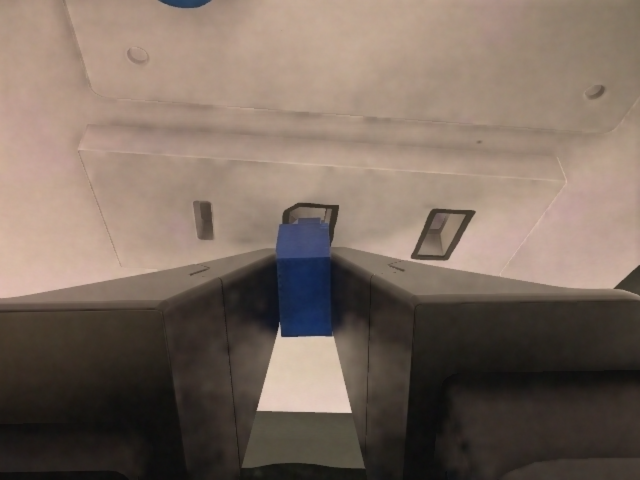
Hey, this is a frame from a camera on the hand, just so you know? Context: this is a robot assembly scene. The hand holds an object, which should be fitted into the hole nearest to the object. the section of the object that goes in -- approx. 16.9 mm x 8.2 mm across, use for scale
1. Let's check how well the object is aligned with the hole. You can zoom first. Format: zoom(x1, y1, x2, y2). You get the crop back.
zoom(210, 150, 440, 380)
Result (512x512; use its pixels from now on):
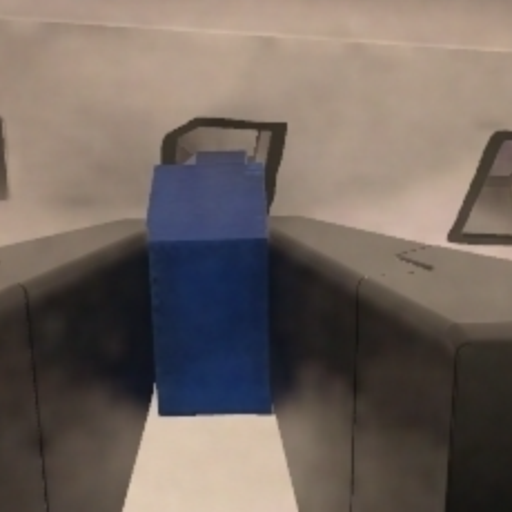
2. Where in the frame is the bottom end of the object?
(215, 214)
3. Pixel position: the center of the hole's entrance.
(218, 178)
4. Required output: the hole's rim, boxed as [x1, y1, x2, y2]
[170, 127, 271, 225]
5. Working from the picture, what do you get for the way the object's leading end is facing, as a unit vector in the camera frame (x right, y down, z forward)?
[0.00, -0.44, 0.90]
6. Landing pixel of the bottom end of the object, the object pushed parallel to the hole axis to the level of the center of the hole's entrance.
(215, 186)
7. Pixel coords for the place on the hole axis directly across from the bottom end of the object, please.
(218, 206)
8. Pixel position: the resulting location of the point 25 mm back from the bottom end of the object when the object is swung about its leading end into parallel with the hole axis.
(214, 402)
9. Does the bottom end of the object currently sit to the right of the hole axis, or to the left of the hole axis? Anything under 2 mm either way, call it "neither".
neither
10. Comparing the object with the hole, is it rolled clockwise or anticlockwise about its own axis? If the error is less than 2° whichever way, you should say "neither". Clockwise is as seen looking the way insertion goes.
anticlockwise
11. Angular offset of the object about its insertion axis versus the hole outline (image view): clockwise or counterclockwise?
counterclockwise
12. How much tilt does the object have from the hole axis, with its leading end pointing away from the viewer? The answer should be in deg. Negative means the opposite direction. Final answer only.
28
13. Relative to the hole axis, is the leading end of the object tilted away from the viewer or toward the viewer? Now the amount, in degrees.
away, 28°
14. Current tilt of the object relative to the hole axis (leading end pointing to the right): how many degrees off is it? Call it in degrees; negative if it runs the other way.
1
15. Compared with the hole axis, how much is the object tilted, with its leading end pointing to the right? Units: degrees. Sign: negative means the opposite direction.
1
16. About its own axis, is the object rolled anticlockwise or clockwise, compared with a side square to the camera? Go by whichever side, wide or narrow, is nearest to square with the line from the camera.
anticlockwise
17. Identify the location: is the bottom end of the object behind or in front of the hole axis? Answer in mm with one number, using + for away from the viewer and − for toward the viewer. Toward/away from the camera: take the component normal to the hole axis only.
1.7
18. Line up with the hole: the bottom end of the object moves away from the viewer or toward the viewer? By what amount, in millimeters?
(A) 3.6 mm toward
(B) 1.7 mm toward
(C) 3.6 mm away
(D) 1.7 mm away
B
